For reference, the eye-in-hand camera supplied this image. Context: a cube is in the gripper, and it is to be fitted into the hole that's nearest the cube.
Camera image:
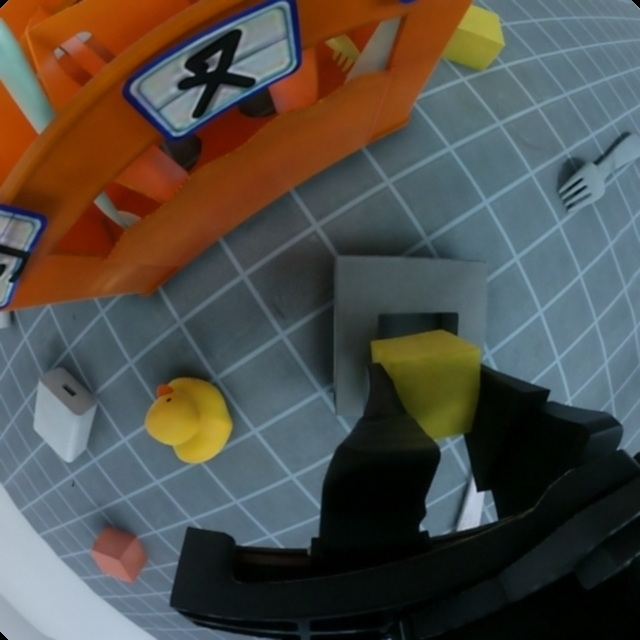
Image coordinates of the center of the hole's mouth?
x=418, y=355
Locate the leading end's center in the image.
x=409, y=371
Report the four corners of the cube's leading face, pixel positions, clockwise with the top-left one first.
x=369, y=338, x=442, y=329, x=443, y=400, x=375, y=412
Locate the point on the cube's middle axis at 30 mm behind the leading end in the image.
x=432, y=395
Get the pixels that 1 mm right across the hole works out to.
2.0
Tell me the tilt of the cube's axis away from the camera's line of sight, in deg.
24.6°
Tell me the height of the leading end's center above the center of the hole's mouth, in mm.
2.5 mm
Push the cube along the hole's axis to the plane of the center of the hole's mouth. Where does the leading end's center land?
x=407, y=370
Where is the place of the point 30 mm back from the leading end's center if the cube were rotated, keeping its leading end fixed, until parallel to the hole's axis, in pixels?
x=430, y=394
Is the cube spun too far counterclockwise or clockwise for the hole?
Counterclockwise
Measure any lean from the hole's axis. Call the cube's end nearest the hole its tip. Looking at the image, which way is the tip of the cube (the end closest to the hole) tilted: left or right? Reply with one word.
left
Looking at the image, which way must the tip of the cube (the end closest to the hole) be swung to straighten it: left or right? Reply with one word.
right
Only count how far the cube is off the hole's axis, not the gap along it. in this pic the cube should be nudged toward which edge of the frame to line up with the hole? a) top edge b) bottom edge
a
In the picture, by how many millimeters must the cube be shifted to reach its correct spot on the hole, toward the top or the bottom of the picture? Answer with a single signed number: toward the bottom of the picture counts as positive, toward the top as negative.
-7.0 mm
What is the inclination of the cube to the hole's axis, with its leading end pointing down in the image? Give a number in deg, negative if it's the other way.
-1.3
